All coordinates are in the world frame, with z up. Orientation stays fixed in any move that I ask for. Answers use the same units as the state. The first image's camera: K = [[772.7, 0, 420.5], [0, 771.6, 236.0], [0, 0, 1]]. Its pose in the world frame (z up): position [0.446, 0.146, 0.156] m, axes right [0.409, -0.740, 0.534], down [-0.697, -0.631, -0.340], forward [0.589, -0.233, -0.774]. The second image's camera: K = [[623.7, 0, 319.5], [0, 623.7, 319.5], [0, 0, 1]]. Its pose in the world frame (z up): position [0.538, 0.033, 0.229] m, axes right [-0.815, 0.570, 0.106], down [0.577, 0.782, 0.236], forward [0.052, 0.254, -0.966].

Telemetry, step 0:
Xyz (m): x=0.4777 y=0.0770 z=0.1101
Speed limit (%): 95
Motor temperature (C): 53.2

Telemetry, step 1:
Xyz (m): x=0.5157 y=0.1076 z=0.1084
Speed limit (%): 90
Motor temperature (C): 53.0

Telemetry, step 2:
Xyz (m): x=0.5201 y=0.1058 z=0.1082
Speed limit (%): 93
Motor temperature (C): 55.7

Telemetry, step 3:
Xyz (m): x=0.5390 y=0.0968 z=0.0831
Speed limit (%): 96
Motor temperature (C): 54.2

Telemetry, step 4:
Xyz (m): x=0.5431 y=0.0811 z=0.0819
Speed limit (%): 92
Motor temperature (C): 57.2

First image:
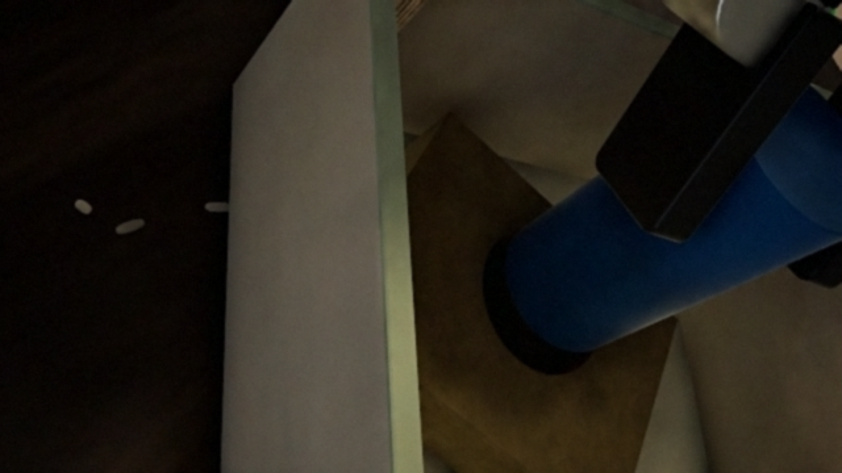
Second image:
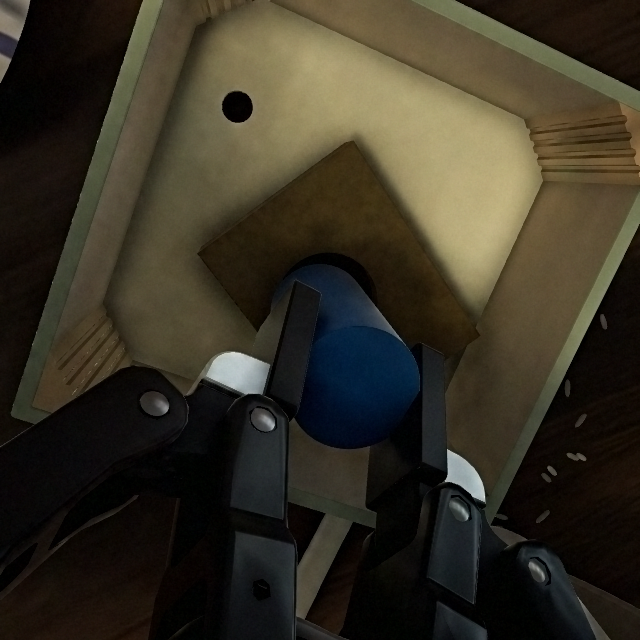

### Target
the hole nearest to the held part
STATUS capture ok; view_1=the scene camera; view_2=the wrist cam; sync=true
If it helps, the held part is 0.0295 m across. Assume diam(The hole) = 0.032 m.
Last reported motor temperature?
57.2 C
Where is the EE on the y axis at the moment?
0.0811 m
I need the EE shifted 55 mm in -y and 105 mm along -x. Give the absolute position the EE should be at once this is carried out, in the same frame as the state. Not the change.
x=0.4381 y=0.0261 z=0.0819
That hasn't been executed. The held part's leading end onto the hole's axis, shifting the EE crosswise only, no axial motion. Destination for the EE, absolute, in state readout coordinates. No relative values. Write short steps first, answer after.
Now at x=0.5431 y=0.0811 z=0.0819
Move by x=-0.0034 y=0.0008 z=0.0000
x: 0.5431 - 0.0034 = 0.5397
y: 0.0811 + 0.0008 = 0.0819
z: 0.0819 + 0.0000 = 0.0819
Answer: x=0.5397 y=0.0819 z=0.0819
